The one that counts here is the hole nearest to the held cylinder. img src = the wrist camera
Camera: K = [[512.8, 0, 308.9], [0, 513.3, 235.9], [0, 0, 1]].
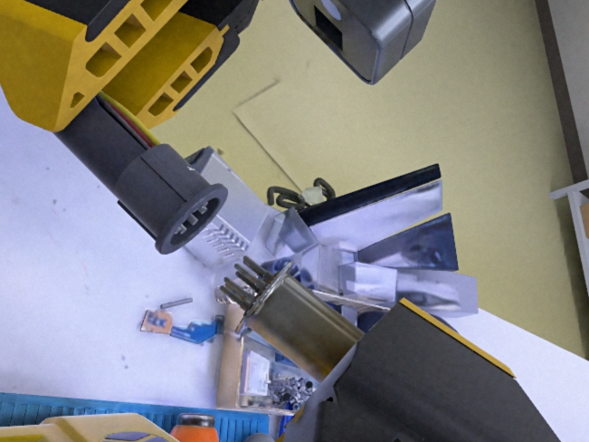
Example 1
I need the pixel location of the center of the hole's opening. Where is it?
[195, 222]

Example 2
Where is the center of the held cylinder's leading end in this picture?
[232, 271]

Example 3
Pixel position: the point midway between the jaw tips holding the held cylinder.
[374, 371]

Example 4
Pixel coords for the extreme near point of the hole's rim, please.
[189, 215]

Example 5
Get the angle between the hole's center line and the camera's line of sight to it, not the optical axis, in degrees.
76 degrees

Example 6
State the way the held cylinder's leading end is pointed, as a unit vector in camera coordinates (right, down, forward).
[-0.79, -0.61, 0.07]

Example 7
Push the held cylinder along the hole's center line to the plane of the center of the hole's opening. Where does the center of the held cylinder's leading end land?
[188, 227]

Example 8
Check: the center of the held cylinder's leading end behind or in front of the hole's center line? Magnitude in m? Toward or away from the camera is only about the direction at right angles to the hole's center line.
in front, 0.0017 m

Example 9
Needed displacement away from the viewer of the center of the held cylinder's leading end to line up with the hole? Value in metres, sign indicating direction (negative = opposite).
0.0017

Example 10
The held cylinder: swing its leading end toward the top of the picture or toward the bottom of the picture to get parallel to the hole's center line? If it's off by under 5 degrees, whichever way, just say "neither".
up

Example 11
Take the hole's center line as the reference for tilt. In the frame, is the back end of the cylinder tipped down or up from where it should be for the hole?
up
